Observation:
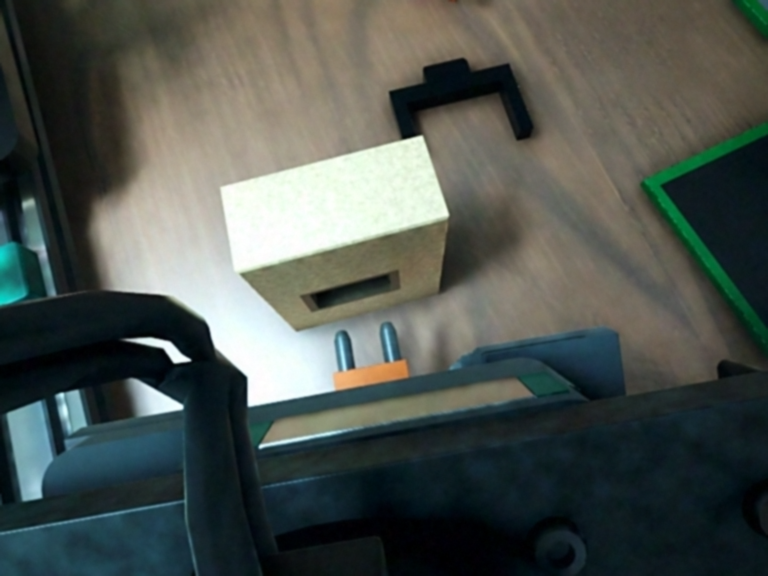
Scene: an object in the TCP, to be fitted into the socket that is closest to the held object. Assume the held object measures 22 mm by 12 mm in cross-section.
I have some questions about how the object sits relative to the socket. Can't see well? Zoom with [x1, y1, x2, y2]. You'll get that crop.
[230, 220, 410, 400]
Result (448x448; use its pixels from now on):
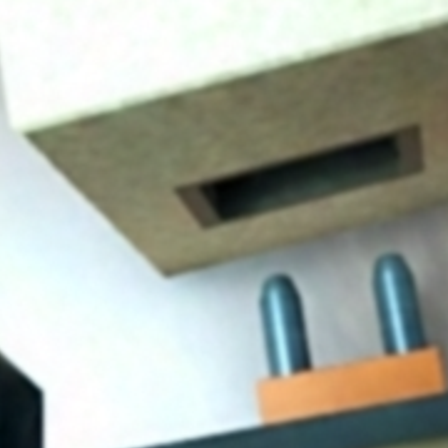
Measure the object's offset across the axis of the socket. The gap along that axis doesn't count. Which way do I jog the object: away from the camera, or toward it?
away
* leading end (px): (332, 267)
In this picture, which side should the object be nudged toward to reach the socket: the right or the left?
It should be nudged toward the left.
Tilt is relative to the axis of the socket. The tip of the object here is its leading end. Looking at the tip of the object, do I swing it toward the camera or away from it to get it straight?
Toward
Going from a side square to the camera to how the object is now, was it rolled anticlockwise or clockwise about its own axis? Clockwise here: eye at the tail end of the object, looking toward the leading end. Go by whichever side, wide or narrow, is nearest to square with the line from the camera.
anticlockwise
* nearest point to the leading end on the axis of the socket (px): (330, 279)
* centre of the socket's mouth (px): (305, 179)
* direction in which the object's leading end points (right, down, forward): [-0.18, -0.91, 0.38]
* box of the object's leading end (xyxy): [259, 250, 405, 284]
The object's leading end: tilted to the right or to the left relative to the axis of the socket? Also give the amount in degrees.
right, 4°
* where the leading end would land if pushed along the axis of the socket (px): (307, 165)
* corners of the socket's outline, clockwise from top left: (198, 186), (397, 134), (403, 173), (221, 221)
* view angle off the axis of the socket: 71°
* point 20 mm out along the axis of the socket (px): (341, 321)
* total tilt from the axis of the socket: 6°
